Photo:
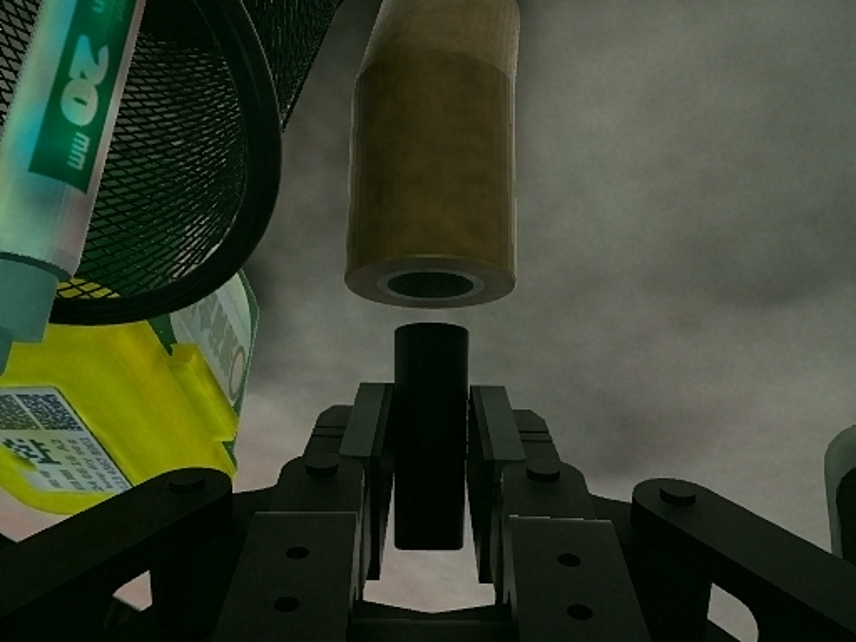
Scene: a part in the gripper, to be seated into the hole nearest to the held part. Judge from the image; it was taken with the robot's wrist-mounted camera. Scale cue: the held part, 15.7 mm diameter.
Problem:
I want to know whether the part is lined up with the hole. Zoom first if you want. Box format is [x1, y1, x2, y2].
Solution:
[230, 230, 620, 620]
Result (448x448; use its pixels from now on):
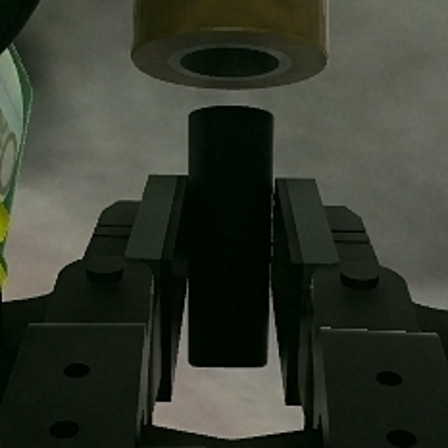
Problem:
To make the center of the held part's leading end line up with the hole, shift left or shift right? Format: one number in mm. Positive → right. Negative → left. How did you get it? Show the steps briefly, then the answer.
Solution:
Leading end at (231, 116), hole at (229, 63)
Gap along the axis ≈ 7.0 mm
Pushed straight in, it lands at (231, 79)
Its miss has a component of 2.2 px right
Scale that way ≈ 5.64 px/mm
Offset = 2.2 / 5.64 = 0.4 mm
Answer: -0.4
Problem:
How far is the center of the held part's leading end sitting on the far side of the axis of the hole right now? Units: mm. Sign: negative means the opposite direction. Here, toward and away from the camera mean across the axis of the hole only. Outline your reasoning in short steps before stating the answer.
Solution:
Leading end at (231, 116), hole at (229, 63)
Gap along the axis ≈ 7.0 mm
Pushed straight in, it lands at (231, 79)
Its miss has a component of 16.0 px to the far side
Scale that way ≈ 1.65 px/mm
Offset = 16.0 / 1.65 = 9.7 mm
Answer: +9.7
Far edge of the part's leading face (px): (231, 126)
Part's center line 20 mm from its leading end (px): (229, 227)
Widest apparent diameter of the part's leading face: 87 px
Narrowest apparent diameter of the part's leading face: 21 px
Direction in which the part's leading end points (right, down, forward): [0.02, -0.97, 0.26]
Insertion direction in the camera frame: [0.01, -0.97, 0.26]
